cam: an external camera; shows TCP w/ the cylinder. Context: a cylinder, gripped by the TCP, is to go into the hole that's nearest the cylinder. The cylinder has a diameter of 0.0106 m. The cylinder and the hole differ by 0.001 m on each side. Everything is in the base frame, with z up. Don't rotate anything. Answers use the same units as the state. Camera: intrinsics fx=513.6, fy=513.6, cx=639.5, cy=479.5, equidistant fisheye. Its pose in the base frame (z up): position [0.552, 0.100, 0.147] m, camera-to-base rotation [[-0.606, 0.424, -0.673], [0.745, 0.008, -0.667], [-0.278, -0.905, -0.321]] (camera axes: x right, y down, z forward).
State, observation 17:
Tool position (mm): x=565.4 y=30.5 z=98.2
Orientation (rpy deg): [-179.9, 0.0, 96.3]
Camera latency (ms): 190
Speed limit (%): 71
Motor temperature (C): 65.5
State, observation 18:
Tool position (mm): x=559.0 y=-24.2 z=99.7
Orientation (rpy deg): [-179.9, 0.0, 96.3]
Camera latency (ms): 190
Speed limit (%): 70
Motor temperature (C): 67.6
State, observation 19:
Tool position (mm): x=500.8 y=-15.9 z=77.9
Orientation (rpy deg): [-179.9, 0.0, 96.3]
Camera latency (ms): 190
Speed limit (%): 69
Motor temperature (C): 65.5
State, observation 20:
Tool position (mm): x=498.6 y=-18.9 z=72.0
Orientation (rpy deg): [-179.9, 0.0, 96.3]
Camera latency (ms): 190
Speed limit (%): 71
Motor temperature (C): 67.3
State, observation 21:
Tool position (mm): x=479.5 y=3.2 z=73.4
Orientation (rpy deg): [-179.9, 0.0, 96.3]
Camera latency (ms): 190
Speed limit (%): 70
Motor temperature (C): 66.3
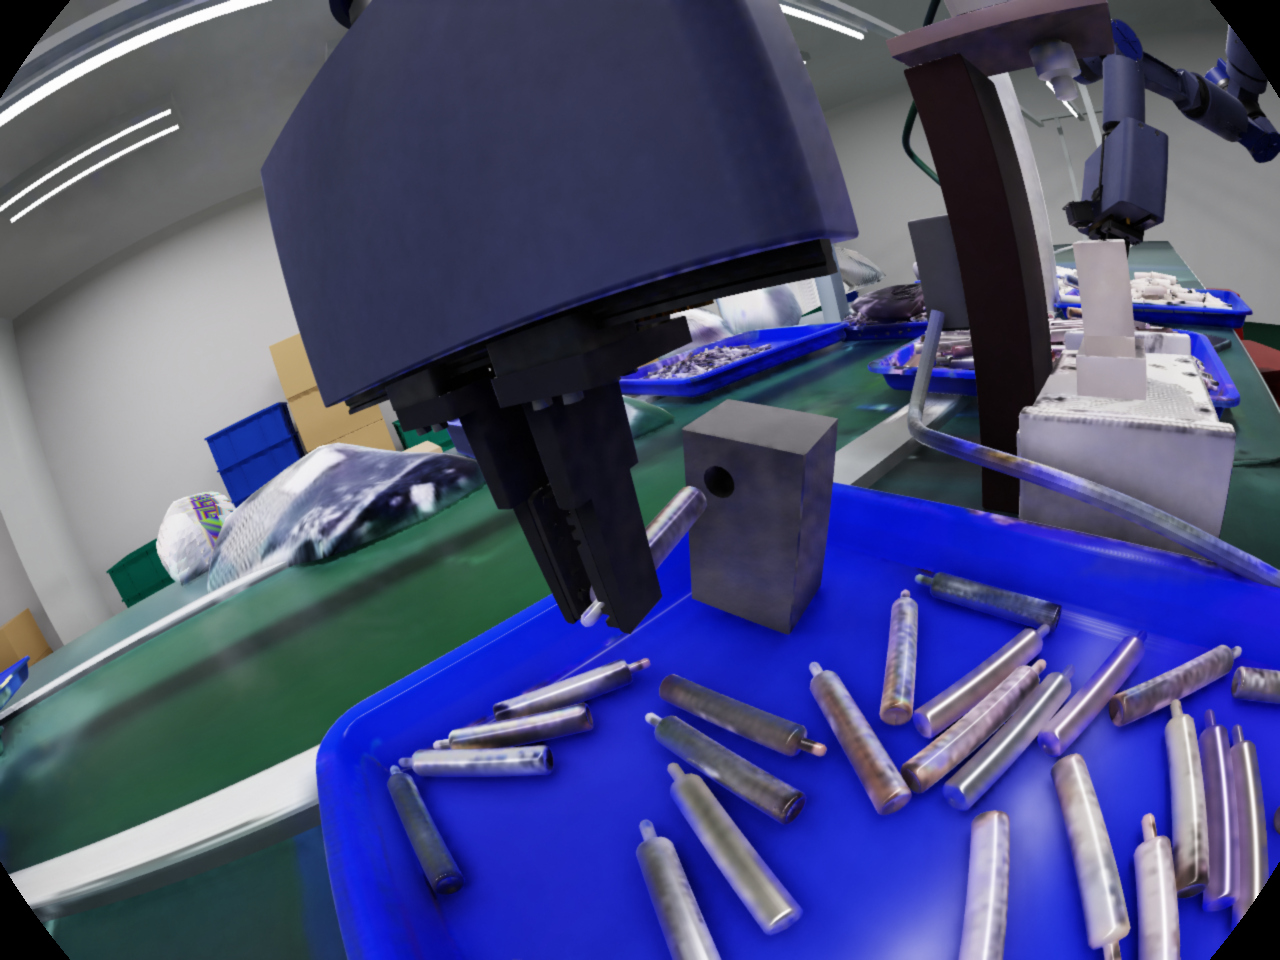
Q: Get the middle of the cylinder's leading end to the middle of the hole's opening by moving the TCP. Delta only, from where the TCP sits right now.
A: x=-14.2 y=2.1 z=-0.2
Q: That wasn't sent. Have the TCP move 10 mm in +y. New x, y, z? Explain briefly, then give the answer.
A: Now at x=479.5 y=3.2 z=73.4
Move by x=0.0 y=10.0 z=0.0
x: 479.5 + 0.0 = 479.5
y: 3.2 + 10.0 = 13.2
z: 73.4 + 0.0 = 73.4
=> x=479.5 y=13.2 z=73.4
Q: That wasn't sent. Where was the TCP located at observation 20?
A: x=498.6 y=-18.9 z=72.0
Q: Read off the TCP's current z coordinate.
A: 73.4
